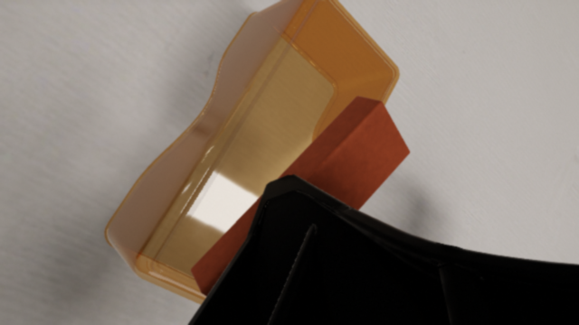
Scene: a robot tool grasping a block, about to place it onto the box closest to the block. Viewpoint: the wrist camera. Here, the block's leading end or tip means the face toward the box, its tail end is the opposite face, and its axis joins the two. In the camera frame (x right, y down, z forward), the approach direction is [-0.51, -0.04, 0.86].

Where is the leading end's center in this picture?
(297, 200)

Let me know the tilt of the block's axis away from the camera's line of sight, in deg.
39

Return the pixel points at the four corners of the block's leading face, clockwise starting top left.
(356, 94), (386, 143), (239, 304), (188, 269)

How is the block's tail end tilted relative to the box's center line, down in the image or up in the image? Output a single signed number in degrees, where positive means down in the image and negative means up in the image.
15

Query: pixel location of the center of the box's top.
(297, 152)

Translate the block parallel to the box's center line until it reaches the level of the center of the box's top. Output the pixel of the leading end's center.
(275, 194)

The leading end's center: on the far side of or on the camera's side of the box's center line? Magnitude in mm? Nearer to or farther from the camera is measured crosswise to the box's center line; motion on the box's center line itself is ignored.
8.6 mm to the camera's side

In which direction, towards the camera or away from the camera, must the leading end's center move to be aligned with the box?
away

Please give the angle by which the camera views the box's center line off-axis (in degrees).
32

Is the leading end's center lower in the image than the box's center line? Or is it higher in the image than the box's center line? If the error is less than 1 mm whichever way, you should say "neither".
lower

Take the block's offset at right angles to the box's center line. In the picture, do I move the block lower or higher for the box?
Move it higher in the picture.

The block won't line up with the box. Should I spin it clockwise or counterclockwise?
Spin it 9° counterclockwise.

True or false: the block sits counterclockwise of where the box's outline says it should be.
False.

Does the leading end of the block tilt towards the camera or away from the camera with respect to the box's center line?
towards

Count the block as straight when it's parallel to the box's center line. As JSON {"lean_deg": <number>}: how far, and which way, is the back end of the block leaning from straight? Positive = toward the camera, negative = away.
{"lean_deg": -2}
